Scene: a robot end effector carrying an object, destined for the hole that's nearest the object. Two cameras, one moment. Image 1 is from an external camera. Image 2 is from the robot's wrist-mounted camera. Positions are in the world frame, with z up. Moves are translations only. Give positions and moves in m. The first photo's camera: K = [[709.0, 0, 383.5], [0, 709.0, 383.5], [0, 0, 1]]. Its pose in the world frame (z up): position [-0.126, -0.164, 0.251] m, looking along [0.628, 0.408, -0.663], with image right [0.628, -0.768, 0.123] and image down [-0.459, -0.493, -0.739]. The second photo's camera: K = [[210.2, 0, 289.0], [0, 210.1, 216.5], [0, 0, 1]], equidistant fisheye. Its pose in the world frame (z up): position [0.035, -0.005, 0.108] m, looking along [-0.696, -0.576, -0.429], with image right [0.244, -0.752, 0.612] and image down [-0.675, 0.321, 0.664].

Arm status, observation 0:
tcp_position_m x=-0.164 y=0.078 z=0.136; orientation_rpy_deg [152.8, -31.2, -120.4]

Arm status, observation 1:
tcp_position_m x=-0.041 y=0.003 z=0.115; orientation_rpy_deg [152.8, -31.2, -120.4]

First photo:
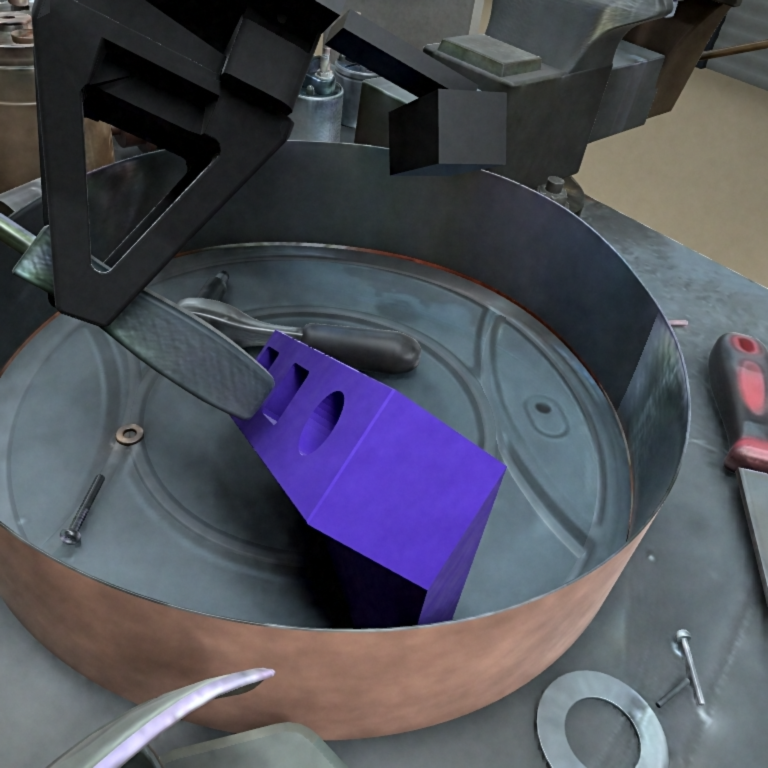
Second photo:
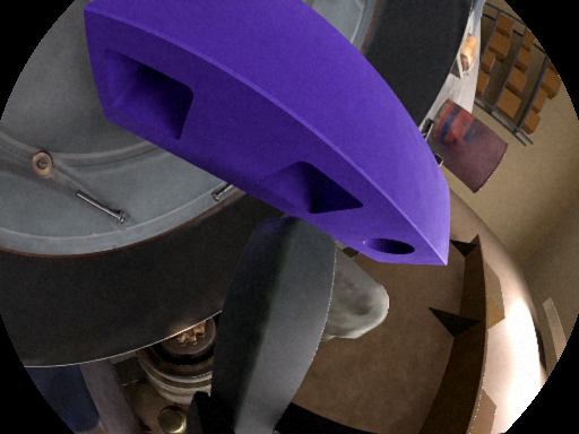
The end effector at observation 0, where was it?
x=-0.164 y=0.078 z=0.136

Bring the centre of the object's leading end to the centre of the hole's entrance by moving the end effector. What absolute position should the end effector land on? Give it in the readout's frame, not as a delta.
x=-0.032 y=0.001 z=0.113
